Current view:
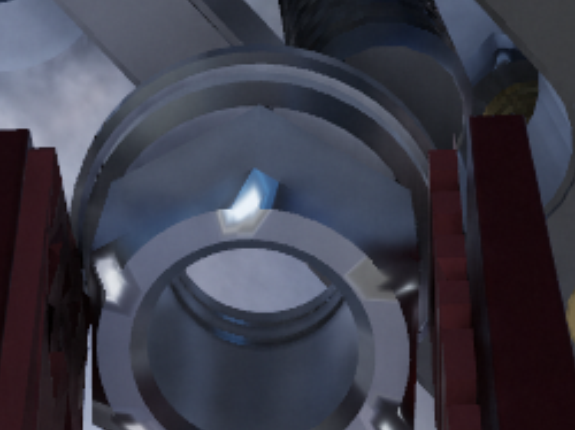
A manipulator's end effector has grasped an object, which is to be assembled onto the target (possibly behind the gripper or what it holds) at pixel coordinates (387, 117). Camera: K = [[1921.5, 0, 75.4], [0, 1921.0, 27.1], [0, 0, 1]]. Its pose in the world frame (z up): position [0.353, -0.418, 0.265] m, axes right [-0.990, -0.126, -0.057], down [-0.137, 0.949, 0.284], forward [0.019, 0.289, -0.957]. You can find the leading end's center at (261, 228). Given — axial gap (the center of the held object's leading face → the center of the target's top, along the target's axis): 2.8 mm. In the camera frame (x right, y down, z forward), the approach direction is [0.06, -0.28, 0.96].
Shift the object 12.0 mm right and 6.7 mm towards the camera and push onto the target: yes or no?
No. Tilt the object's tail end 3.3 degrees right and 2.1 degrees away from the camera, pivoting on its leading end. Then make that move, and push it straight on.

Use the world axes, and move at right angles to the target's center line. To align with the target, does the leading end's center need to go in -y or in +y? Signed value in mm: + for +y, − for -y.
-10.3

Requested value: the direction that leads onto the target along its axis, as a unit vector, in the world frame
[0.00, 0.00, -1.00]

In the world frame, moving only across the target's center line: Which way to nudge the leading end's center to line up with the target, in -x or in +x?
-x

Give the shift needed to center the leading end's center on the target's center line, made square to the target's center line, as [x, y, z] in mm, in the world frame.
[-9.1, -10.3, 0.0]

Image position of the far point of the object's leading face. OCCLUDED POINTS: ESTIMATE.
(295, 401)

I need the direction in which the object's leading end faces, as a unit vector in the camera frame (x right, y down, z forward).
[0.12, -0.26, 0.96]

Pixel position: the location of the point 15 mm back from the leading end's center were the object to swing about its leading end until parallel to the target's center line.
(268, 303)

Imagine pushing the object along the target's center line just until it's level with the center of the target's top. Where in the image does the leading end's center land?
(260, 215)
